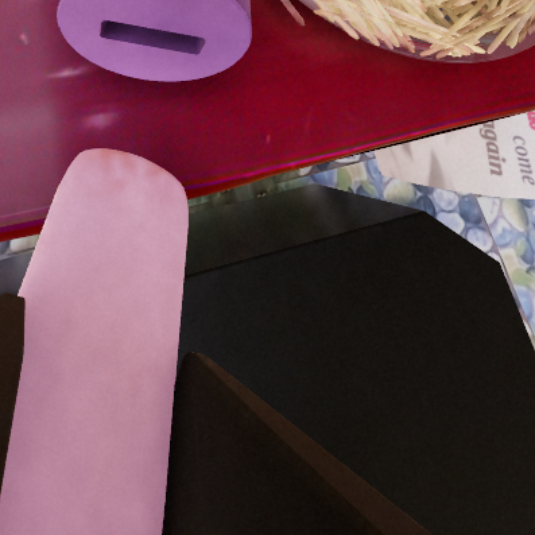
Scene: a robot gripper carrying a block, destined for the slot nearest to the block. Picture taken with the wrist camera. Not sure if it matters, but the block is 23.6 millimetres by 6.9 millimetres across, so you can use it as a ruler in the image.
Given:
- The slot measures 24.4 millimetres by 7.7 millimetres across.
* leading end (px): (133, 160)
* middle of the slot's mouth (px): (152, 38)
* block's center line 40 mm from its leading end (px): (58, 497)
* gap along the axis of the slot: 27.1 mm
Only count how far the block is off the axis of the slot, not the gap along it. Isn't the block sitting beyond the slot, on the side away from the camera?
Yes
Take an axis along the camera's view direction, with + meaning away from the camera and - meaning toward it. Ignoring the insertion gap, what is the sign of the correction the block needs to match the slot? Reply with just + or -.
-
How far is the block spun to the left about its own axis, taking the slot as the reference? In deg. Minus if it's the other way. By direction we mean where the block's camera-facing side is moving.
-11
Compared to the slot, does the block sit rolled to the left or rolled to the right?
right
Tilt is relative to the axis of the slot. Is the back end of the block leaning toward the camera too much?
Yes
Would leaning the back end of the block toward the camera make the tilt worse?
Yes
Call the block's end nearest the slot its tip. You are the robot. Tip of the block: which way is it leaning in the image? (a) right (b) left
a
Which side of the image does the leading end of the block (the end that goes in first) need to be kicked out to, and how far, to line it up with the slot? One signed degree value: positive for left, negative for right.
4°
